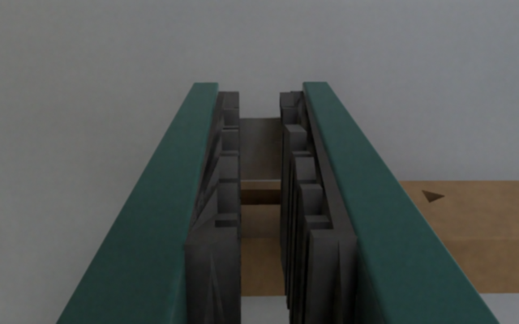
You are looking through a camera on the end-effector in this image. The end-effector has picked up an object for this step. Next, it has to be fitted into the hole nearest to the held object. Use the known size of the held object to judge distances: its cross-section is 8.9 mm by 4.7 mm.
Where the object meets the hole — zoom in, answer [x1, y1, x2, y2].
[150, 40, 360, 250]
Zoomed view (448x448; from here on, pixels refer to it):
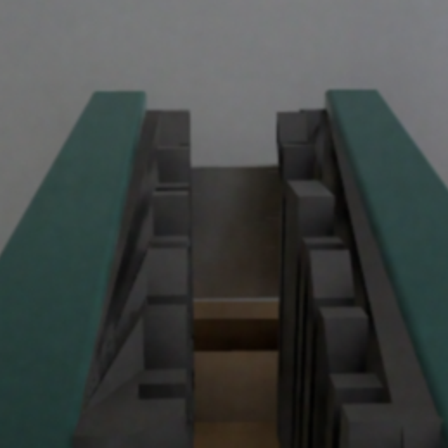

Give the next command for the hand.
Swing the object's back end 9° away from the camera, pivoting on its leading end. Move the object 2.3 mm away from the camera. Then slide it straight in.

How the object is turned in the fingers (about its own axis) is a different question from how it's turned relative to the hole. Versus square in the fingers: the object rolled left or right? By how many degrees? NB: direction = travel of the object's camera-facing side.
right, 1°

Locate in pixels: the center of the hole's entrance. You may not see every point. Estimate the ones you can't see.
[230, 334]

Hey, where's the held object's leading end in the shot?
[230, 281]

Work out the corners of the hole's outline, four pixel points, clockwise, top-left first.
[178, 319], [280, 318], [284, 350], [177, 351]

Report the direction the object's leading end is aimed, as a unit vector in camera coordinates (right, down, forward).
[0.00, 0.79, 0.61]

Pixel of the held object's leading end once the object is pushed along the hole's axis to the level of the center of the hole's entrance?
[229, 348]

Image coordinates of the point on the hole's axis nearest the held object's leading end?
[231, 268]
